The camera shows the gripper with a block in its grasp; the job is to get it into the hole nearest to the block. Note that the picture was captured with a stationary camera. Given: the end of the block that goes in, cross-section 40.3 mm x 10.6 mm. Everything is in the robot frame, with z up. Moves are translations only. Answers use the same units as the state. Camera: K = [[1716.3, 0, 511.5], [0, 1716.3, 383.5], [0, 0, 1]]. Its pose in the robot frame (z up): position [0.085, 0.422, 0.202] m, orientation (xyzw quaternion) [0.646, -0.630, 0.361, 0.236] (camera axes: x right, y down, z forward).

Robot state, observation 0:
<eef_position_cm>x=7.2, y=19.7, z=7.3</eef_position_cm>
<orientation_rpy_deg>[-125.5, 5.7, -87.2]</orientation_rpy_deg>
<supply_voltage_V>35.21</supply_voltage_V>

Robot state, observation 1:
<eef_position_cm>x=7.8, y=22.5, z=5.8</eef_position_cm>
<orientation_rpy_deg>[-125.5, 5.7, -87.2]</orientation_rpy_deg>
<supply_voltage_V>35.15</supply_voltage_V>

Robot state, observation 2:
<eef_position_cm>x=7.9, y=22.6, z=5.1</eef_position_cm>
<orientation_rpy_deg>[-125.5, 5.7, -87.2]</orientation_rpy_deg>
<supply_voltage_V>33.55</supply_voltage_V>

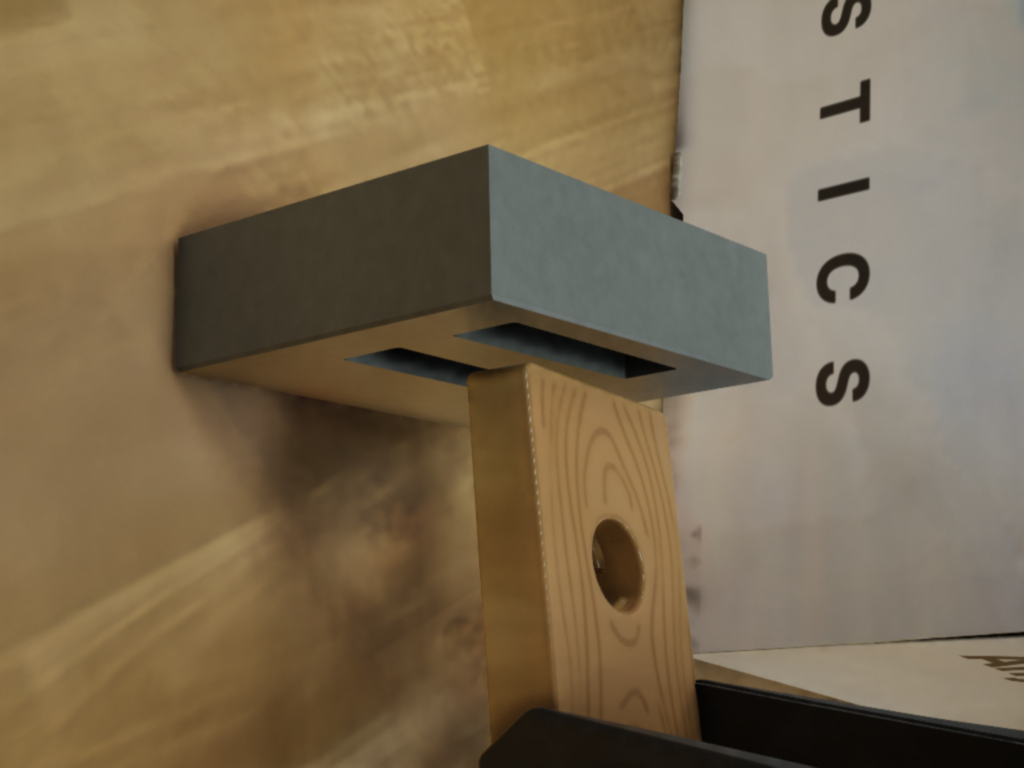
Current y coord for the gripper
22.6
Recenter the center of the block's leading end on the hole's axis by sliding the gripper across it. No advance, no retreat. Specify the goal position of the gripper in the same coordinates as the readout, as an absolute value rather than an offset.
x=7.9, y=23.1, z=5.5
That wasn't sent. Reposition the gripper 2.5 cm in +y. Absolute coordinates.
x=7.9, y=25.1, z=5.1
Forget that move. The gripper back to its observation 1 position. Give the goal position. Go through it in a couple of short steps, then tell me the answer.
Now at x=7.9, y=22.6, z=5.1
Move by x=-0.1, y=-0.1, z=0.7
x: 7.9 - 0.1 = 7.8
y: 22.6 - 0.1 = 22.5
z: 5.1 + 0.7 = 5.8
So: x=7.8, y=22.5, z=5.8
